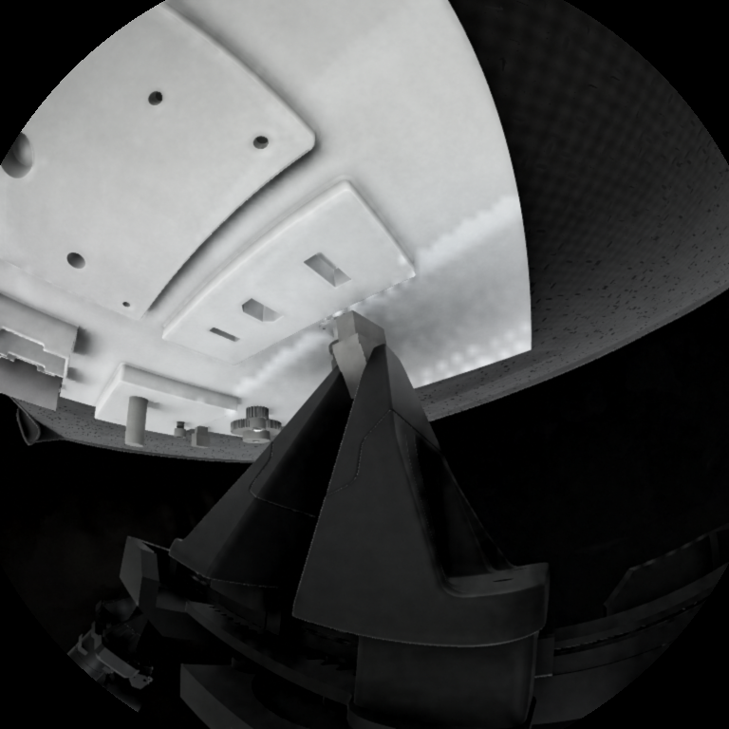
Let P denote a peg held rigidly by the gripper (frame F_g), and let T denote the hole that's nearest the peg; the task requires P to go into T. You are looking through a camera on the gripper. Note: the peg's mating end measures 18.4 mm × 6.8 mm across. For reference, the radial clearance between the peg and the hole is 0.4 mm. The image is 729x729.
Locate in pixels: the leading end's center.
(361, 324)
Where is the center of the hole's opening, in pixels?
(328, 271)
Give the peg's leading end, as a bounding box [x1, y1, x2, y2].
[335, 309, 383, 336]
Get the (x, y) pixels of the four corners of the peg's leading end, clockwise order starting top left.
(335, 318), (352, 309), (383, 329), (368, 336)
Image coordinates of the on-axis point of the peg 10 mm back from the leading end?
(365, 350)
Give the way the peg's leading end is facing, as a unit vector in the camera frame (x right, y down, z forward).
[-0.14, -0.92, 0.38]
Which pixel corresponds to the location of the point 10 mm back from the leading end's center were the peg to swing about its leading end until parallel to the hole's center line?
(365, 350)
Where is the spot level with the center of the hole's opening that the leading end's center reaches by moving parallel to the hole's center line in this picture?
(354, 276)
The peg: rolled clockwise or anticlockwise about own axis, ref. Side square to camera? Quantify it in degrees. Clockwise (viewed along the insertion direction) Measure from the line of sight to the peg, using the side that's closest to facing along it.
anticlockwise, 32°
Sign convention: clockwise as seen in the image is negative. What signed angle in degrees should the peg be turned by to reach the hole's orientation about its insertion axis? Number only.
-5
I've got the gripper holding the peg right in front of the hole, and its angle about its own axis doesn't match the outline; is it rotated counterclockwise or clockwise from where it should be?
It's rotated 5° counterclockwise from where it should be.
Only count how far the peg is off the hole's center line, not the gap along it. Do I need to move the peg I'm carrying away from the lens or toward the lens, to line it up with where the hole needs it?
I need to move it toward the lens.
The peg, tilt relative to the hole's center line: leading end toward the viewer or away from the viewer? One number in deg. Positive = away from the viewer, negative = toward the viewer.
-1
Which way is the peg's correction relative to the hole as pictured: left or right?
Left
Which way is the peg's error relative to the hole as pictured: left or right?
Right
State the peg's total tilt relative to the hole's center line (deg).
1°
